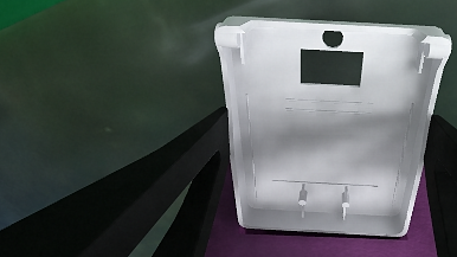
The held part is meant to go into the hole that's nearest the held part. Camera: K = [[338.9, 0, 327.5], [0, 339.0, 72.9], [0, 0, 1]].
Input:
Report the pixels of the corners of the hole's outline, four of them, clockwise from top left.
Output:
[243, 213], [403, 219], [408, 240], [237, 233]

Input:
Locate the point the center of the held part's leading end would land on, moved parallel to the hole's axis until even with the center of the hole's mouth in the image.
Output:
[322, 224]

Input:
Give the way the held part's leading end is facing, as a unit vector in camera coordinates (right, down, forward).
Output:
[-0.04, 0.87, 0.49]

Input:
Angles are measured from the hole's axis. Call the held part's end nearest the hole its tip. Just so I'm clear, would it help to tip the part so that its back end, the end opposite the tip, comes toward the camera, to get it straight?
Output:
No

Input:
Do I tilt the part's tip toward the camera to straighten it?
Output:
Yes.

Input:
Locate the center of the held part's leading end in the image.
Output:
[322, 223]

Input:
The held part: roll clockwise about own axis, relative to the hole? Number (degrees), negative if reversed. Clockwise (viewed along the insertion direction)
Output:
1

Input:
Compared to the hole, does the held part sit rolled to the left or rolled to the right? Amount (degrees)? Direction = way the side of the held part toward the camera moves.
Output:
1 degree left

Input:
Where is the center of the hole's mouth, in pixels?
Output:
[323, 226]

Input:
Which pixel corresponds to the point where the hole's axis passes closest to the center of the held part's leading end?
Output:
[323, 224]

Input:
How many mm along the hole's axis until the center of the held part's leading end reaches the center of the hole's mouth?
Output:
1 mm

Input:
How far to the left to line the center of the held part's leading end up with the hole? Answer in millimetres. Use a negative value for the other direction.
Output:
0

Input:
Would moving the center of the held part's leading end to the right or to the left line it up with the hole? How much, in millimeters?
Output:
0 mm

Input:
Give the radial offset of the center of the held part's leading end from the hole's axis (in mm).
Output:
1
